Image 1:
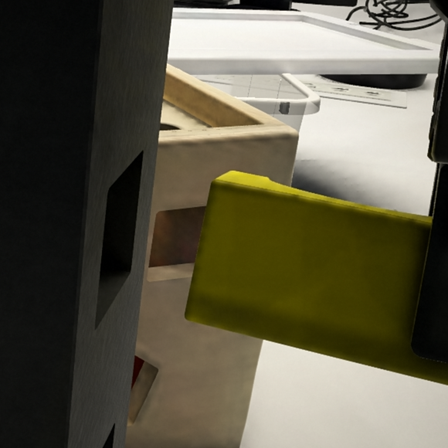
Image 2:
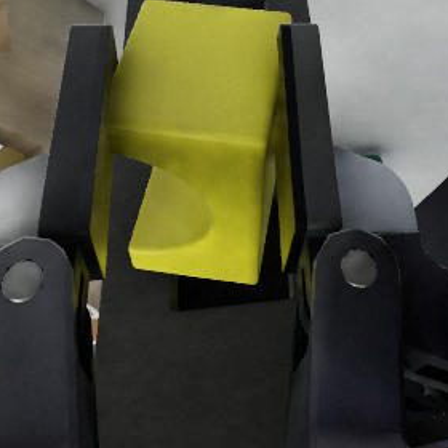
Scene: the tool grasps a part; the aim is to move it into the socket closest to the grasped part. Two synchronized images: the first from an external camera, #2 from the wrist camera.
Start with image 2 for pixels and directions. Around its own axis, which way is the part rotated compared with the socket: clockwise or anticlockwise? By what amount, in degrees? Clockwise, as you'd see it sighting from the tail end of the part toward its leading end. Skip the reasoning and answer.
clockwise, 13 degrees
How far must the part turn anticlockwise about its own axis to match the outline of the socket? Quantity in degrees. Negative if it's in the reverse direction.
+13
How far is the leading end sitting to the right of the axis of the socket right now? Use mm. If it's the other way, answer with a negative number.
-4.8
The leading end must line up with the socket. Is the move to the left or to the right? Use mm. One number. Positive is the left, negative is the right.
-4.8
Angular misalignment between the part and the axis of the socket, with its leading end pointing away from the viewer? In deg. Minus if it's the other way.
-2
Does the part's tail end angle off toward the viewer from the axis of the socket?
no
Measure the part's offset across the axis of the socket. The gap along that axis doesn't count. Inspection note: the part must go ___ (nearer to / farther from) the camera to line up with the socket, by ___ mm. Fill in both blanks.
Farther from, 0.6 mm
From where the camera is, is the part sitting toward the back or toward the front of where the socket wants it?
front
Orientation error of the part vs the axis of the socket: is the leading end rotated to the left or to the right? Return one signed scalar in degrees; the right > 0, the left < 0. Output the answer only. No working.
-1
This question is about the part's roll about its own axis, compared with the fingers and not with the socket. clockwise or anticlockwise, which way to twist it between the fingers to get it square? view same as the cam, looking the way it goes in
anticlockwise
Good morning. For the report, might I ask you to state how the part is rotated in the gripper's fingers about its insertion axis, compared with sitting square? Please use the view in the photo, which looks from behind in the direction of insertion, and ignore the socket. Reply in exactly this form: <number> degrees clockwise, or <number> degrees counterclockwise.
13 degrees clockwise
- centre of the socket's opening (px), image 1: x=120, y=236
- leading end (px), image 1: x=206, y=240
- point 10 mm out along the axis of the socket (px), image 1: x=162, y=244
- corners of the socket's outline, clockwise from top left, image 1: x=143, y=149, x=130, y=275, x=94, y=331, x=107, y=188
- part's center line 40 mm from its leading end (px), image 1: x=391, y=280
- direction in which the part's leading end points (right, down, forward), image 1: [-0.94, -0.21, 0.28]
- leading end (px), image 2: x=209, y=214
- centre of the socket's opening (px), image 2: x=231, y=239
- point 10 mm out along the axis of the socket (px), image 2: x=230, y=224
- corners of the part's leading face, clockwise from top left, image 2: x=167, y=149, x=277, y=165, x=258, y=289, x=132, y=269
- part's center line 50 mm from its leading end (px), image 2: x=199, y=95
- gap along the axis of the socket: 19.0 mm
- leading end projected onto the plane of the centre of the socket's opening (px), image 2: x=213, y=244
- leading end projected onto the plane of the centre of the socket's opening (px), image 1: x=125, y=225
